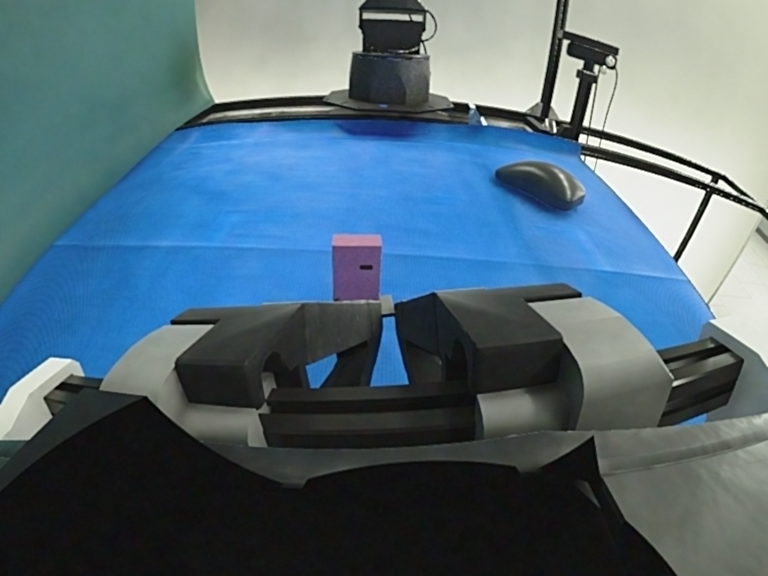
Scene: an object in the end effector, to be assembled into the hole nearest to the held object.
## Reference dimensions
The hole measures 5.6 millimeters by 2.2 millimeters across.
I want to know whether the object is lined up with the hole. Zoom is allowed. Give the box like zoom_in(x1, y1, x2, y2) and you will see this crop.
zoom_in(320, 250, 420, 350)
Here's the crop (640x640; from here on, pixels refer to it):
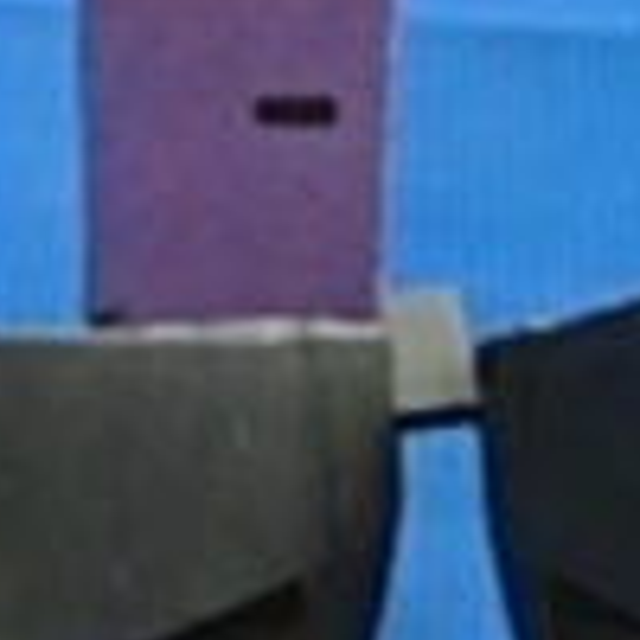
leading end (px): [414, 302]
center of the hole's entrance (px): [296, 111]
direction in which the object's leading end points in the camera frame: [-0.09, -0.47, 0.87]
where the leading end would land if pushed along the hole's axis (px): [385, 127]
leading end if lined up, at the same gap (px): [312, 285]
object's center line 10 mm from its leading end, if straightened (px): [430, 393]

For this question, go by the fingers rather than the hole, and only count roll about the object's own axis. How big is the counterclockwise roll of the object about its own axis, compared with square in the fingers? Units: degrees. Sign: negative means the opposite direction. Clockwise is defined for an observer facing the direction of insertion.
0

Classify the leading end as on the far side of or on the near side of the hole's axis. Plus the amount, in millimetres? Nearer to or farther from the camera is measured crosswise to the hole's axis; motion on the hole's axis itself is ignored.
far side, 2 mm

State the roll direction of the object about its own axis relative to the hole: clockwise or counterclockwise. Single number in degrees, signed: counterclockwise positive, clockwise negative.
8

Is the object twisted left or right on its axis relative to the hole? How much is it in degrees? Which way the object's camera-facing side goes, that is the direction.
left, 8°

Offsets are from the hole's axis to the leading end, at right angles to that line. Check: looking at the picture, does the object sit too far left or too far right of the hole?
Too far right

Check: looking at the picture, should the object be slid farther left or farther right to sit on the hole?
Farther left
